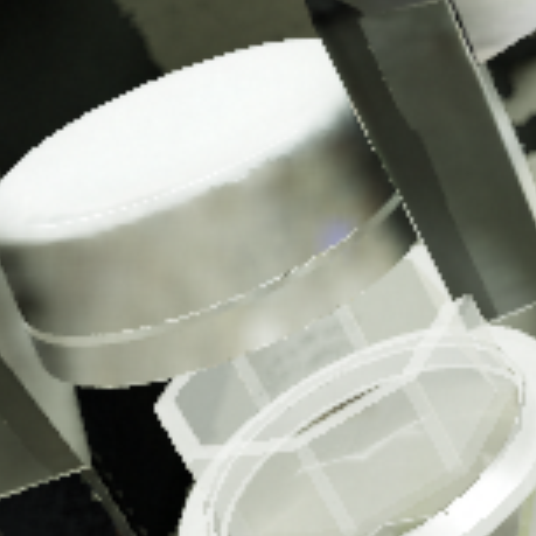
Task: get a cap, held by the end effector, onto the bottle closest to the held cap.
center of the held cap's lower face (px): (238, 280)
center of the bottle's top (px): (306, 349)
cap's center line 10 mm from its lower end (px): (179, 148)
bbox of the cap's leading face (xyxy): [45, 177, 434, 392]
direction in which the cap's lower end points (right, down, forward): [0.36, 0.85, 0.39]
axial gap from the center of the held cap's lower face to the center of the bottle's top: 5 mm
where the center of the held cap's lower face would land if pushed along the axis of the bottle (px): (269, 334)
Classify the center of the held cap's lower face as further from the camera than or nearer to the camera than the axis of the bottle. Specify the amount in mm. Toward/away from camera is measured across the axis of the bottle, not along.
further, 4 mm
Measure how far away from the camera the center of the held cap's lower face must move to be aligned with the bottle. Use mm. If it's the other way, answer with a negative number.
-4
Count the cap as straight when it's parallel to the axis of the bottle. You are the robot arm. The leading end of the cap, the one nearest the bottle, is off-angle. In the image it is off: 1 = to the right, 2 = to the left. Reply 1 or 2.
2
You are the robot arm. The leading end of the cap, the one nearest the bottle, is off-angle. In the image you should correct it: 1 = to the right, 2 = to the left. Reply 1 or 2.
1
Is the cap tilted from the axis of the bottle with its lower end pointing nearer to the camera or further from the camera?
nearer
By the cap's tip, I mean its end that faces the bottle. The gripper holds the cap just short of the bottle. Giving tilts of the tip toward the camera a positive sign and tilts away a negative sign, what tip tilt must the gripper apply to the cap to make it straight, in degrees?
-6.7°
